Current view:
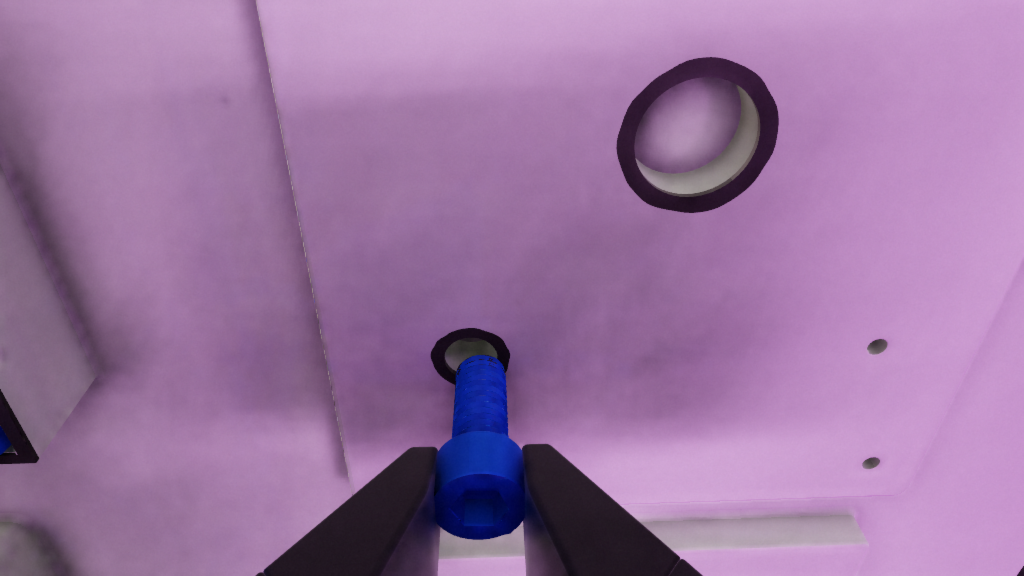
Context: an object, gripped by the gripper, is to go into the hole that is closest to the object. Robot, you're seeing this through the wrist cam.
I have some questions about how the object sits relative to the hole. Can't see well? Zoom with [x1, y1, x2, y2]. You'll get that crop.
[360, 300, 620, 560]
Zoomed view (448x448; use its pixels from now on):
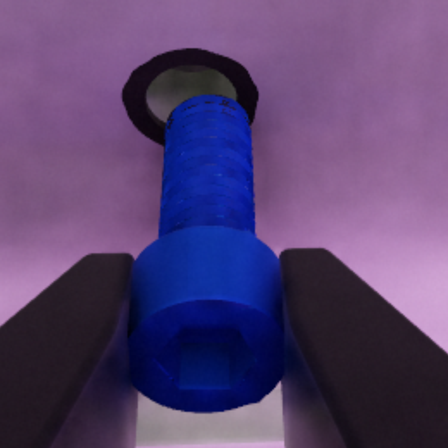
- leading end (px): (208, 128)
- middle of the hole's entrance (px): (191, 100)
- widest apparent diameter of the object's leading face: 86 px
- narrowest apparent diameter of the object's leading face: 67 px
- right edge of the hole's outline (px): (237, 100)
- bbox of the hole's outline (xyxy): [145, 64, 237, 135]
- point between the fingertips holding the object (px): (223, 283)
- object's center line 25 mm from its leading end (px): (213, 328)
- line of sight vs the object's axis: 38 deg
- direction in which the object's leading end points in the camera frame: [-0.06, -0.52, 0.85]
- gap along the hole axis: 1.1 mm
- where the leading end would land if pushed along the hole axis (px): (207, 121)
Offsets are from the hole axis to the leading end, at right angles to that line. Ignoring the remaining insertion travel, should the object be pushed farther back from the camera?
No.
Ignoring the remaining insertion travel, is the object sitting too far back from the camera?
Yes.
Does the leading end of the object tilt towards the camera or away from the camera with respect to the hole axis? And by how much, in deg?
away, 3 deg
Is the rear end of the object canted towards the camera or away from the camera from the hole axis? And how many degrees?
towards, 3 deg
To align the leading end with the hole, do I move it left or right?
left
